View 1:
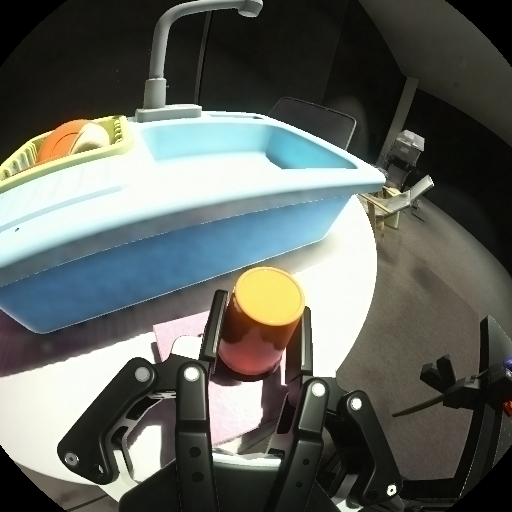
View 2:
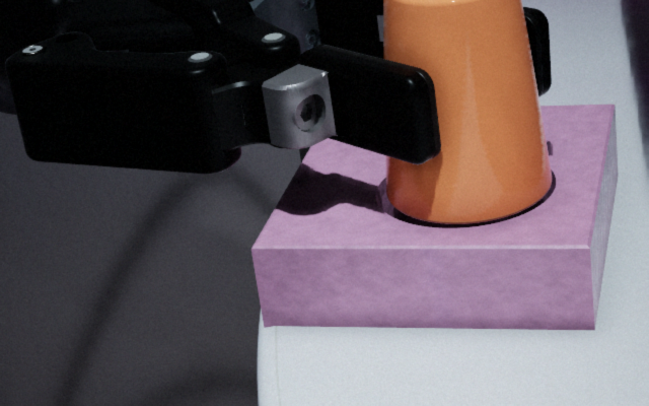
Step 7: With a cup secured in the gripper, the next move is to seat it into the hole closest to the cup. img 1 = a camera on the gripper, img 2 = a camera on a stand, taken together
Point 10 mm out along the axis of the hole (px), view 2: (461, 149)
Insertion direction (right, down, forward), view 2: [0.12, 0.90, 0.43]
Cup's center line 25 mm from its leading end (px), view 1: (258, 324)
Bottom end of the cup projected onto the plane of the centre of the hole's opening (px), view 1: (249, 344)
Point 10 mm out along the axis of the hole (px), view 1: (249, 341)
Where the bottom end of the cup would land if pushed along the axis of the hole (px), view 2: (469, 190)
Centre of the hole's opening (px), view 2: (465, 186)
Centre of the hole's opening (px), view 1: (247, 347)

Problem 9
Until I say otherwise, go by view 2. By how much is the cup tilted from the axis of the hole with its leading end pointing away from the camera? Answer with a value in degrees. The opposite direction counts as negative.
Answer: 1
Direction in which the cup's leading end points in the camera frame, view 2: [0.13, 0.88, 0.45]
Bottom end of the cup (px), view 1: (249, 343)
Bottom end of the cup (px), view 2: (468, 185)

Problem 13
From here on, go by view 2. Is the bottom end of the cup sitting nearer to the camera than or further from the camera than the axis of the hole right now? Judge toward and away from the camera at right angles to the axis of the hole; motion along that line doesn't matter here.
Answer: Nearer

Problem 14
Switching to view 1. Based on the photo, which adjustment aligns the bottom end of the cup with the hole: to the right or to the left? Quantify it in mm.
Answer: 0.5 mm left
